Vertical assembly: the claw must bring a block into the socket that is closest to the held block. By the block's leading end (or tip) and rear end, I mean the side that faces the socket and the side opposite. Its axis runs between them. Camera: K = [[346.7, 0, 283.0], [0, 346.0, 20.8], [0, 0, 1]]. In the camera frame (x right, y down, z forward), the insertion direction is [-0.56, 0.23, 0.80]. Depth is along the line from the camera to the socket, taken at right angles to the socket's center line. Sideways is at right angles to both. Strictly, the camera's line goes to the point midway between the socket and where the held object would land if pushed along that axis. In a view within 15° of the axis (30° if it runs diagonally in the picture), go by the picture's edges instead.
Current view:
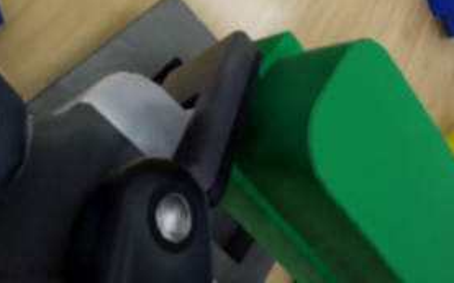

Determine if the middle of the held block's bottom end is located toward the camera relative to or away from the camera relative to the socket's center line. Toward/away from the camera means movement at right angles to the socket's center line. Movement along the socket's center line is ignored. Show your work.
Leading end at (280, 172), socket at (207, 158)
Gap along the axis ≈ 36.4 mm
Pushed straight in, it lands at (222, 160)
Its miss has a component of 14.7 px away from the camera
Scale that way ≈ 2.7 px/mm
Offset = 14.7 / 2.7 = 5.4 mm
Answer: away
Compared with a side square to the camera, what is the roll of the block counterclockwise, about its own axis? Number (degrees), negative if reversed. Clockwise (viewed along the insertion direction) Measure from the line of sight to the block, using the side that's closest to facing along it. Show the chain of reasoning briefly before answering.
Across its leading end, its midline runs from (246, 230) to (308, 125)
Square to the camera, that would run from (271, 241) to (289, 112)
So it's rolled about 31° clockwise
Answer: -31
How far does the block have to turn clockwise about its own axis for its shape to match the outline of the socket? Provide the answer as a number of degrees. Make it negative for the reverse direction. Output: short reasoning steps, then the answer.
Across its leading end, its midline runs from (246, 230) to (308, 125)
Matched to the socket, that would run from (246, 230) to (308, 125)
So it's rolled about 0°
Answer: 0
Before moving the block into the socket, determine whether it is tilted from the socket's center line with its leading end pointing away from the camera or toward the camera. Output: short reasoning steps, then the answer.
Leading end at (280, 172)
30 mm back along its center line: (378, 188)
If it were straight, that would be at (367, 190)
The difference has a component of 11.5 px away from the camera
At about 3.63 px/mm, that's 11.5 / 3.63 = 3.2 mm
Its rear end leans asin(3.2 / 30) = 6° that way, so its leading end points toward the camera
Answer: toward
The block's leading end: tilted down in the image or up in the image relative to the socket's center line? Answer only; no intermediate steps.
down
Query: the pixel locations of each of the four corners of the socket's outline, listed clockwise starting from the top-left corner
(94, 131), (176, 55), (292, 179), (239, 265)
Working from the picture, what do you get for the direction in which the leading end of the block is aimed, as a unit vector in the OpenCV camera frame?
[-0.65, 0.22, 0.73]
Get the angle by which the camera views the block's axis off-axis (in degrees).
40 deg
